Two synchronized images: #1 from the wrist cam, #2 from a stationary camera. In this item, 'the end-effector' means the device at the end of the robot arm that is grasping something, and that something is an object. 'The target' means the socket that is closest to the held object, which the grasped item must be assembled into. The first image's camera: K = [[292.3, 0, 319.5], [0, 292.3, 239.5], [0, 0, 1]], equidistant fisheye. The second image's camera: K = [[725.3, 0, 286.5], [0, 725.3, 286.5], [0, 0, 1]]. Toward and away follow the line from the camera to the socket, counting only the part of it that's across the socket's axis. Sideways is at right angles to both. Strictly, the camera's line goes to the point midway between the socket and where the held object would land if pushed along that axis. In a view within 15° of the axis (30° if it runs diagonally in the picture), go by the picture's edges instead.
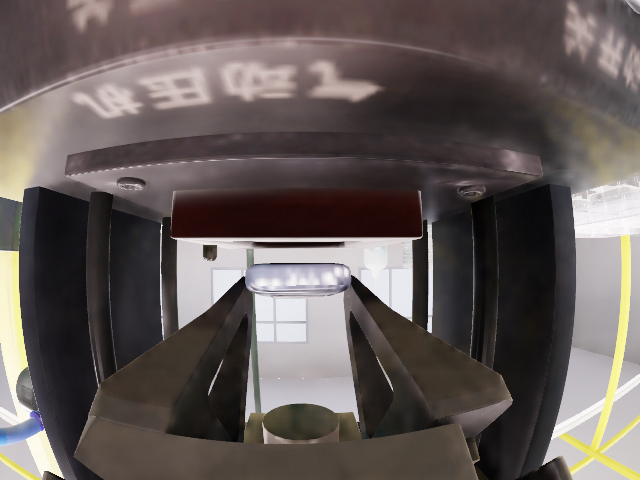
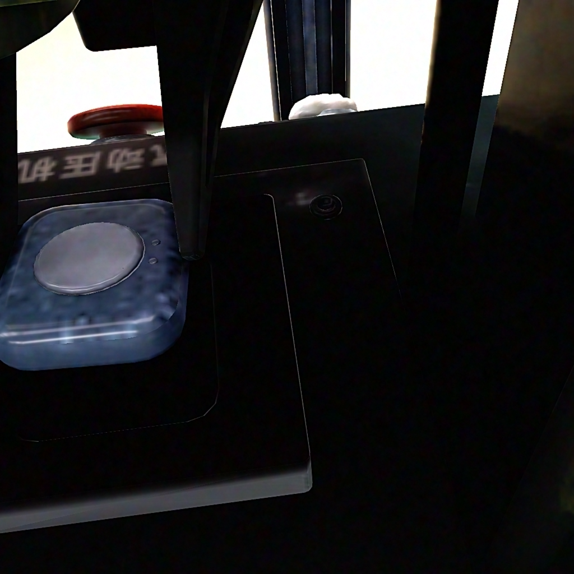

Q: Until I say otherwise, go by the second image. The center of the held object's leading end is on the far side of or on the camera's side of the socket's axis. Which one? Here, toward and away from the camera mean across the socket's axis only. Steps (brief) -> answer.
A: The second image: leading end at (101, 292), socket at (114, 329)
The first image: leading end at (297, 270), socket at (297, 245)
Let g be the gap along the axis, d the offset away from the second image's camera, and s the offset to the right in the second image
s ≈ 0.5 mm
In the second image it looks 8.4 mm out along the axis: 0.63 g + 0.78 d = 8.4
In the first image it looks 10.4 mm out along the axis: 1.0 g - 0.05 d - 0.02 s = 10.4
Solving: g = 10.5 mm, d = 2.3 mm
Final answer: Far side
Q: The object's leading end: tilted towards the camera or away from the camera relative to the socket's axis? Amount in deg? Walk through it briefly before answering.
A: If it were straight, the object would be seen about 42° from end-on
It's seen about 50° from end-on
Its tail end leans 50 - 42 = 8° away from the camera, so its leading end points towards the camera
Final answer: Towards, 8°
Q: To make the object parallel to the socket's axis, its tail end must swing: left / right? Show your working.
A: Leading end at (101, 292)
10 mm back along its center line: (89, 258)
If it were straight, that would be at (88, 263)
The difference has a component of 3.0 px right
At about 4.95 px/mm, that's 3.0 / 4.95 = 0.6 mm
Its tail end leans asin(0.6 / 10) = 3° that way, so its leading end points left
Final answer: Left
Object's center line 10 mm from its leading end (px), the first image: (297, 294)
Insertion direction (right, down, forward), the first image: [-0.01, -1.00, 0.07]
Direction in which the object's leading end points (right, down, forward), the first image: [-0.02, -0.97, 0.22]
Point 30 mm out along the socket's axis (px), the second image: (76, 240)
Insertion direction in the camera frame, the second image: [0.06, 0.62, 0.78]
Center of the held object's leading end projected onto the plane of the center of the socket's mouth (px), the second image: (113, 321)
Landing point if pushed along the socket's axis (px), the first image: (297, 244)
